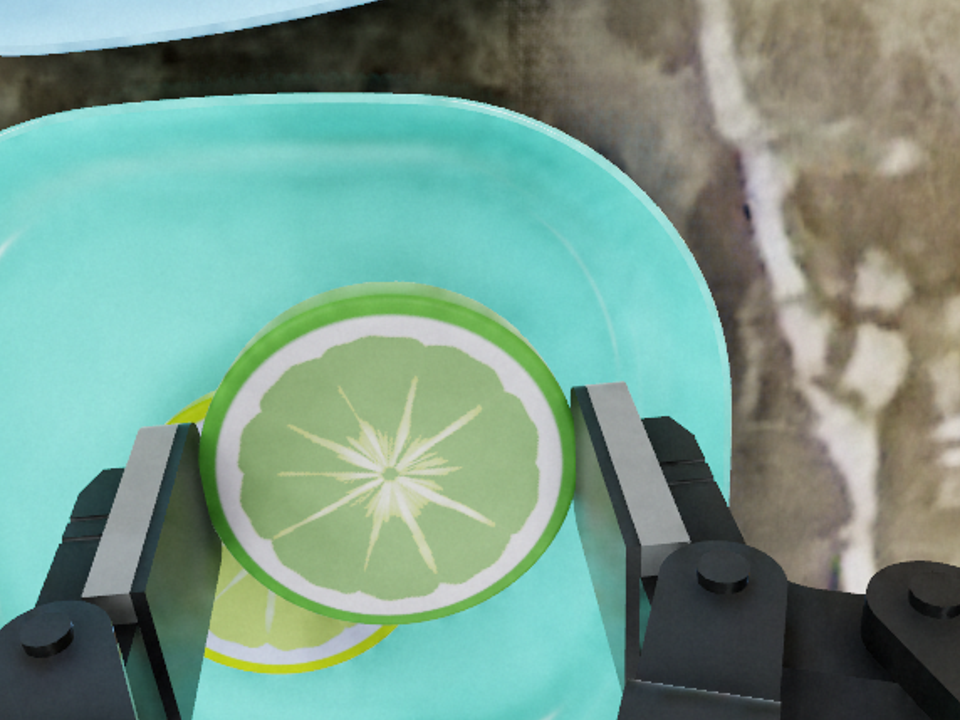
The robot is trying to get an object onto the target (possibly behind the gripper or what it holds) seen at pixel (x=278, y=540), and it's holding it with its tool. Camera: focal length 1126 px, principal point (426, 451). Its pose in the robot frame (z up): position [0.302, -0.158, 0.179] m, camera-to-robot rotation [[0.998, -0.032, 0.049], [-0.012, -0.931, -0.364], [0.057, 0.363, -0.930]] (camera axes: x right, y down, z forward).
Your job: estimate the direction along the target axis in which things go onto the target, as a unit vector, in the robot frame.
[0.00, 0.00, -1.00]
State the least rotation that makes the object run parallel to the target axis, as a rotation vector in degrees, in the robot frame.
[-8, 0, 0]
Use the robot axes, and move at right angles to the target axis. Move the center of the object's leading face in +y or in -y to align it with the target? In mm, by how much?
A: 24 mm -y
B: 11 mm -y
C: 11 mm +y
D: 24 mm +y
A
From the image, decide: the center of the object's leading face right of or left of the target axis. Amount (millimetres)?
16 mm right
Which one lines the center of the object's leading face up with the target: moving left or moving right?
Left
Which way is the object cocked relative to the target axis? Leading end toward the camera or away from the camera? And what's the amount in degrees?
8° toward
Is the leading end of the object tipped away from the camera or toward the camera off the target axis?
Toward
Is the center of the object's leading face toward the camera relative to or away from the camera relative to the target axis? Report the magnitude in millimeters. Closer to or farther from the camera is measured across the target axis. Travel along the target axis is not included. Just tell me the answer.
26 mm toward
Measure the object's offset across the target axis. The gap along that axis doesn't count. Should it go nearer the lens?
No
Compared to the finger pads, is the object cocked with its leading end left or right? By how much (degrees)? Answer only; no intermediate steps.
1° left
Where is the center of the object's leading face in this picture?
(388, 444)
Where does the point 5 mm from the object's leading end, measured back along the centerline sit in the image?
(389, 462)
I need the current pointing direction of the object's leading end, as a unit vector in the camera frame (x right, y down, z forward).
[-0.05, -0.49, 0.87]
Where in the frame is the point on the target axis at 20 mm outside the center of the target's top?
(269, 599)
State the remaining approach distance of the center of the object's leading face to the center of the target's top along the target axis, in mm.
21 mm
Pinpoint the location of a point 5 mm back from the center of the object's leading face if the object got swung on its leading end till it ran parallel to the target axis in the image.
(389, 458)
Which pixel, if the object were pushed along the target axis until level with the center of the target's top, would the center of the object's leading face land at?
(385, 397)
